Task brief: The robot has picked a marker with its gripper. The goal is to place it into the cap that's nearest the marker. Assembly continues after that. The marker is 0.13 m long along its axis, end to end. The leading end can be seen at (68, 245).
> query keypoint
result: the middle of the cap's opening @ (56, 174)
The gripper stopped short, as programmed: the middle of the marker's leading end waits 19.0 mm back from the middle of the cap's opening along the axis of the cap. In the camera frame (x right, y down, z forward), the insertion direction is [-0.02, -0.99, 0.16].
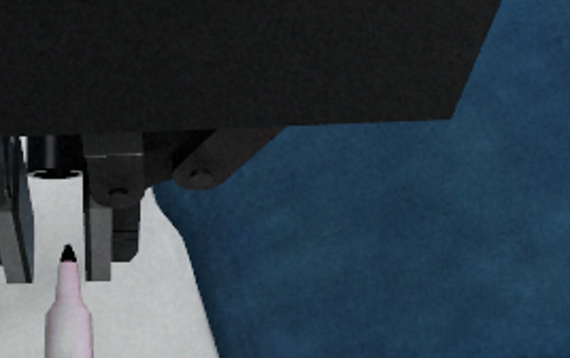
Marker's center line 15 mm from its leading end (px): (68, 298)
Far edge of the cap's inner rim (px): (56, 178)
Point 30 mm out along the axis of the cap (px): (58, 289)
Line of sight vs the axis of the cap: 80.4°
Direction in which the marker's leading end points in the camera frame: [0.02, -0.84, 0.54]
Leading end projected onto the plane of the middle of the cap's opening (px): (66, 172)
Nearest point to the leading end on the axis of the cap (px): (57, 246)
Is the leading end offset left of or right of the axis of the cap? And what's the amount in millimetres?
3 mm right
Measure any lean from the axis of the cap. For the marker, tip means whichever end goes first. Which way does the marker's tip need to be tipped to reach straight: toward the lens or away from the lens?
Toward the lens, by 23.4°.
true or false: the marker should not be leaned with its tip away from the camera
true
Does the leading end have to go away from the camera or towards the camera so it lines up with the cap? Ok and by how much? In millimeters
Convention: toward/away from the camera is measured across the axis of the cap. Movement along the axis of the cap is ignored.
Unclear from this view: probably between 9 mm towards and 5 mm away. I'd look again from closer, or from another side.
